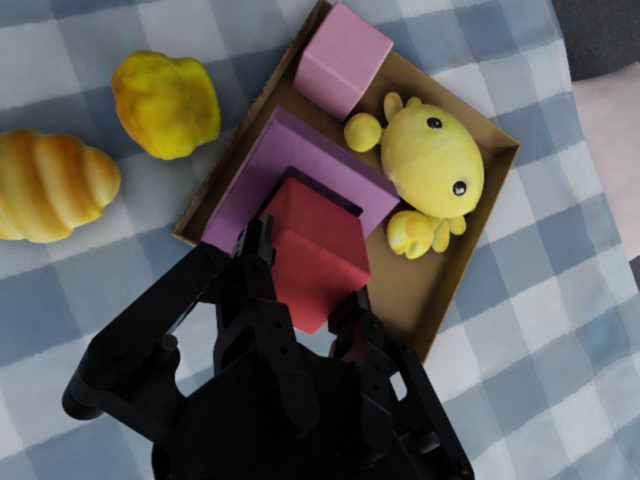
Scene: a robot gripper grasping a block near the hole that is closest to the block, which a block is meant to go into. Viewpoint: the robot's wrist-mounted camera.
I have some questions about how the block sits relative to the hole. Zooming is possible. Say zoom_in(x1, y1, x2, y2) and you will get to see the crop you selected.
zoom_in(230, 130, 430, 330)
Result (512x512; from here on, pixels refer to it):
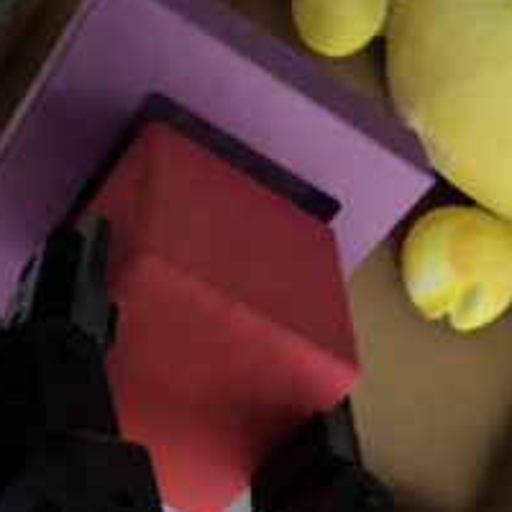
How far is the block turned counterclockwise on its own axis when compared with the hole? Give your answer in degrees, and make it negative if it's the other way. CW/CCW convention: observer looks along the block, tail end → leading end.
-1
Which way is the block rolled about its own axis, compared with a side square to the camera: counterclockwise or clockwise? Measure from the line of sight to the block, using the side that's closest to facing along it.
Clockwise
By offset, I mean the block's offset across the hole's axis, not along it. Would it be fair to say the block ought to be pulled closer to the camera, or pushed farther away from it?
pulled
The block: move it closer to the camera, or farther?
Closer
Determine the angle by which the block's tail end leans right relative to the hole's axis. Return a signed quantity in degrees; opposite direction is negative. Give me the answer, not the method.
1
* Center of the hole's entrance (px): (187, 232)
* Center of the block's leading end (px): (184, 252)
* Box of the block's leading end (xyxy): [35, 113, 337, 365]
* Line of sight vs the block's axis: 35 degrees
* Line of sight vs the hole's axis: 33 degrees
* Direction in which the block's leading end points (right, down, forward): [-0.02, -0.59, 0.80]
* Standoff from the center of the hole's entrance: 2.7 mm
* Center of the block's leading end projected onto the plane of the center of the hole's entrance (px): (184, 245)
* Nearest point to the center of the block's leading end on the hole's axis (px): (187, 238)
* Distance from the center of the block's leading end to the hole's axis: 3.8 mm
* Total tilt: 1 degree
